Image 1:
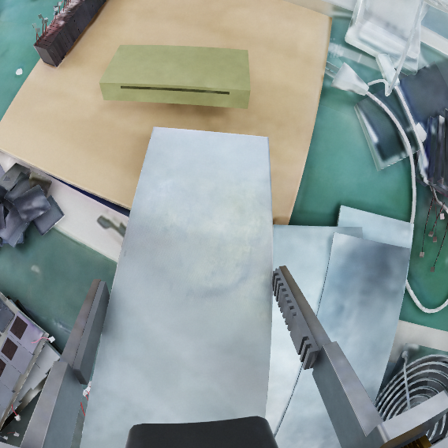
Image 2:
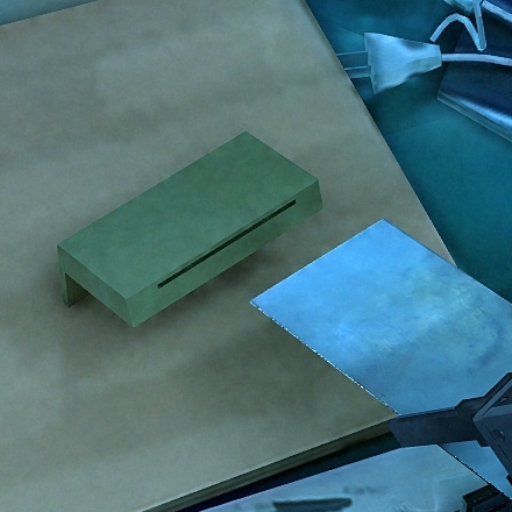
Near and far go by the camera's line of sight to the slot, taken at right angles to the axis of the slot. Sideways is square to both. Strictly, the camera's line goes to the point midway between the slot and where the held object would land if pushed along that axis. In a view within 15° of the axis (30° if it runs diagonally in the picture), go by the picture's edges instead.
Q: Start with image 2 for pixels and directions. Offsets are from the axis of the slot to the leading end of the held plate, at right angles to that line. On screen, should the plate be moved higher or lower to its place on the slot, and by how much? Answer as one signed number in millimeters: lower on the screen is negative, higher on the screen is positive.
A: -18.0 mm

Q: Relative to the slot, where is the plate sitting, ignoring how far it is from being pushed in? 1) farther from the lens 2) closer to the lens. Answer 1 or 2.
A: 1

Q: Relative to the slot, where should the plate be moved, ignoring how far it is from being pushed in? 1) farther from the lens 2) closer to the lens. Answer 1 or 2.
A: 2

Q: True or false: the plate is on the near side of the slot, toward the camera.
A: False
